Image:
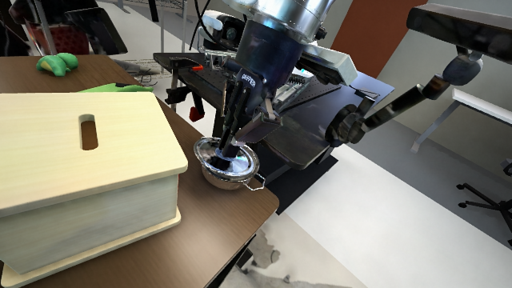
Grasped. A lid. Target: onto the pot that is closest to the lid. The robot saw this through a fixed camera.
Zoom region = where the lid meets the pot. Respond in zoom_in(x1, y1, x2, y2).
zoom_in(150, 80, 310, 240)
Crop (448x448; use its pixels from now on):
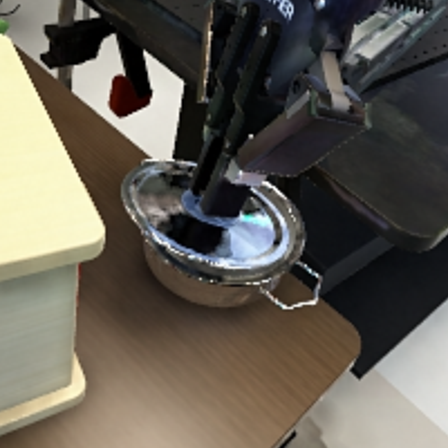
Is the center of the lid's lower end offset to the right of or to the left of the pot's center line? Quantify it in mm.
Left, 10.2 mm
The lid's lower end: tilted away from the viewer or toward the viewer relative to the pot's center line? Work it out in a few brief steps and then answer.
If it were straight, the lid would be seen about 47° from end-on
It's seen about 59° from end-on
Its upper end leans 59 - 47 = 12° away from the viewer, so its lower end points toward the viewer
=> Toward
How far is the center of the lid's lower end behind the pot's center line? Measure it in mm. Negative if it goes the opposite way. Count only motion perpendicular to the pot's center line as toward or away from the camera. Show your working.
Lower end at [208, 212], pot at [225, 218]
Gap along the axis ≈ 14.8 mm
Pushed straight on, it lands at [203, 230]
Its miss has a component of 17.0 px toward the viewer
Scale that way ≈ 1.19 px/mm
Offset = 17.0 / 1.19 = 14.3 mm
=> -14.3
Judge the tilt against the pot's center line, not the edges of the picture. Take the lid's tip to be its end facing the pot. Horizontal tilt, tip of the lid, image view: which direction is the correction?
Right
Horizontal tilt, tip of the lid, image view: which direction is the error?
Left
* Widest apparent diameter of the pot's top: 170 px
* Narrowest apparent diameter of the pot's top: 116 px
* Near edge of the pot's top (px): [209, 282]
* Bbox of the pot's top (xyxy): [138, 164, 306, 285]
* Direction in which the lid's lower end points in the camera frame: [-0.41, 0.82, 0.41]
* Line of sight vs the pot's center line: 47°
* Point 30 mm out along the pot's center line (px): [235, 180]
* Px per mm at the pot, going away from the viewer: 1.1
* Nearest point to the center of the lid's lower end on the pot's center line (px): [230, 200]
